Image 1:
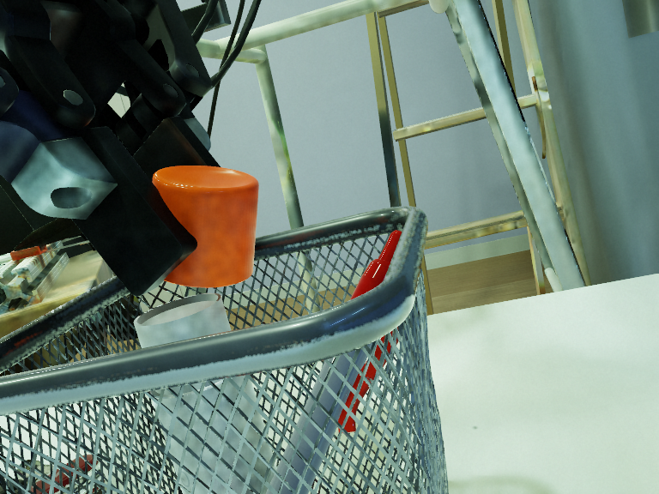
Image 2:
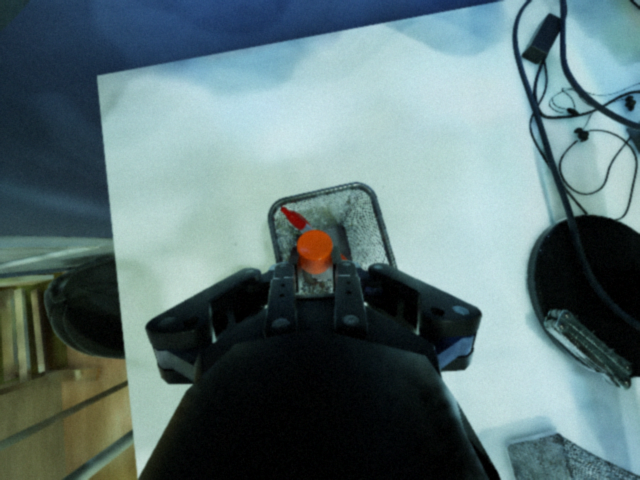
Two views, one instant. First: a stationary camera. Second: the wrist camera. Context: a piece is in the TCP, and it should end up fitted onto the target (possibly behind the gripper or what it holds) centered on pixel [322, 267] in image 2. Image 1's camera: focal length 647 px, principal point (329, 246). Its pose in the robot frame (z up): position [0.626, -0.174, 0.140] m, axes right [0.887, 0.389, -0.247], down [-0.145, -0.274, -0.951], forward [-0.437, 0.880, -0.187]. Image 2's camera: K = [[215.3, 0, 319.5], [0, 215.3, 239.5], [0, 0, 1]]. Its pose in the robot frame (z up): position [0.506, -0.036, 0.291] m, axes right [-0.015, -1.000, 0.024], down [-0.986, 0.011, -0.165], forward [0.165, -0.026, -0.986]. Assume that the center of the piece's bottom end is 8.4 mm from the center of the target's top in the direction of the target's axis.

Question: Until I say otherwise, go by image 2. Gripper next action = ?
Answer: Swing the piece's rear end 22 degrees toward the bottom of the picture, pivoting on its lower end. Shift the piece 6 mm to the right and 7 mm toward the bottom of the picture. Then push it straight on.
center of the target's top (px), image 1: (177, 308)
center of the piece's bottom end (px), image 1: (202, 268)
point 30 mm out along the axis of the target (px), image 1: (143, 199)
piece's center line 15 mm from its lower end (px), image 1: (204, 214)
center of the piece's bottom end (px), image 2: (315, 259)
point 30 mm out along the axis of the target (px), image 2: (323, 266)
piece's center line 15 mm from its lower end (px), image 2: (315, 250)
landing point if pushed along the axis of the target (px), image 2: (315, 259)
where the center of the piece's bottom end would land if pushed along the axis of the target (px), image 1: (211, 297)

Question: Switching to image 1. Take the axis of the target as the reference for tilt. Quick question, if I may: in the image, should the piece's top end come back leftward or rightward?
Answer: It should come back 18° leftward.
